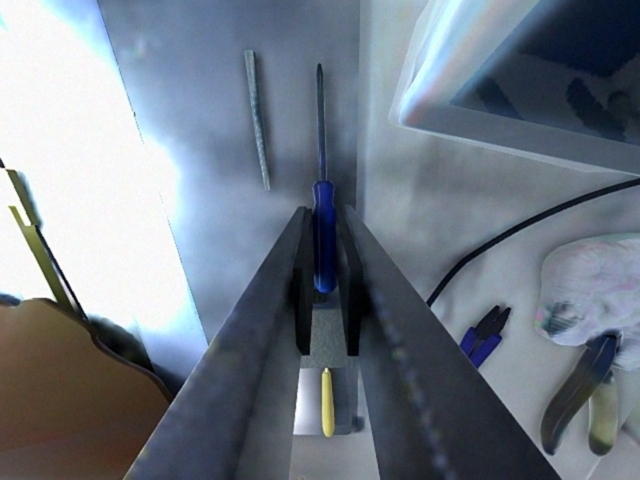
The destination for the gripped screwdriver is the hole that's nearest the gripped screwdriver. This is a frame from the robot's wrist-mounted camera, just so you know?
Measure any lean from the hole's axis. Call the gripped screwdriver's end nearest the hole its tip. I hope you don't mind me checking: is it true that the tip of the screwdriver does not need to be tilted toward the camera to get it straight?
Yes
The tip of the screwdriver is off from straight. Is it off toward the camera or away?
toward
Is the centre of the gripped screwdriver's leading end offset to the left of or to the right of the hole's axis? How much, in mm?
4 mm right
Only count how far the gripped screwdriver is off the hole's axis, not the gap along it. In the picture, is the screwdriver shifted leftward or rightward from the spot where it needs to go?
It's shifted rightward.
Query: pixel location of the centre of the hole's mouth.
x=318, y=295
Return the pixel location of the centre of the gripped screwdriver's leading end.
x=326, y=289
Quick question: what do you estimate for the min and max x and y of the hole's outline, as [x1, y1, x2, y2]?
[305, 288, 331, 303]
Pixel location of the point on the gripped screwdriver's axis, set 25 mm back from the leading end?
x=325, y=237
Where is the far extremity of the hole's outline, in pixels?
x=318, y=288
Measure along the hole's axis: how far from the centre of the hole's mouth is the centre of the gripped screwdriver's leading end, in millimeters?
4 mm
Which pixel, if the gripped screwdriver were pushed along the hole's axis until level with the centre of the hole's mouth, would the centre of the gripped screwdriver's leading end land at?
x=327, y=295
